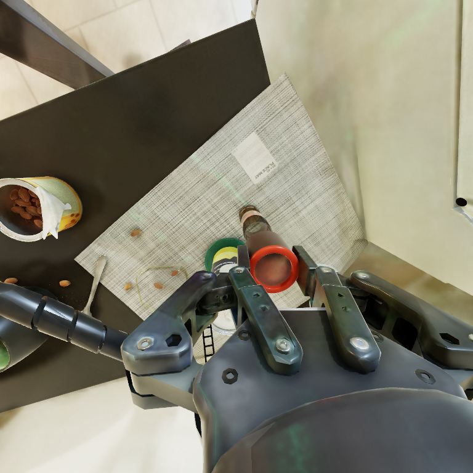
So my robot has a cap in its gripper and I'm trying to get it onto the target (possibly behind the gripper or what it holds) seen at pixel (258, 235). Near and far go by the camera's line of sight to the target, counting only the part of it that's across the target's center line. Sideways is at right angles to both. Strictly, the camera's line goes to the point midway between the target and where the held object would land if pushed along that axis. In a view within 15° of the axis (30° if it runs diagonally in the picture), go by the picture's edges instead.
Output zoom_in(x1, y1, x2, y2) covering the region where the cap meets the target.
zoom_in(190, 190, 300, 300)
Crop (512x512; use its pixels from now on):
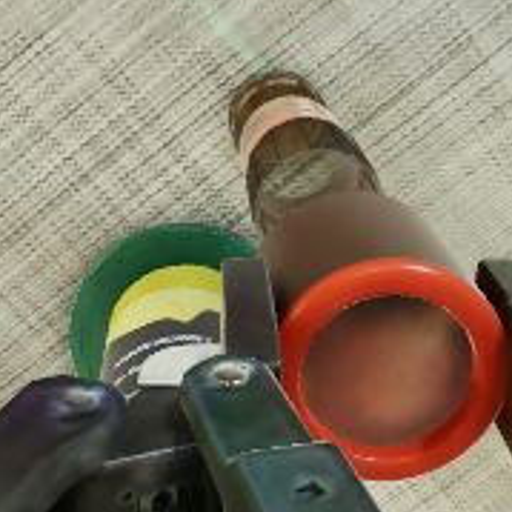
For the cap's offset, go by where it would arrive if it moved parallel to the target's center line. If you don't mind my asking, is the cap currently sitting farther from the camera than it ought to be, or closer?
closer
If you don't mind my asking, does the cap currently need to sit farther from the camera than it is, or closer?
farther
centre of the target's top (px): (320, 213)
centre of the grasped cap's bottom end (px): (350, 289)
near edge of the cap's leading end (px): (314, 197)
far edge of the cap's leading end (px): (384, 374)
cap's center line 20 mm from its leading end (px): (366, 334)
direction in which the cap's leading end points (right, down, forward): [-0.01, -0.32, 0.95]
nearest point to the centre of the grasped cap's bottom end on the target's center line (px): (357, 308)
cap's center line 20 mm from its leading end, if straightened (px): (368, 334)
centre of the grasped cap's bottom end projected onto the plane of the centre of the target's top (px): (314, 198)
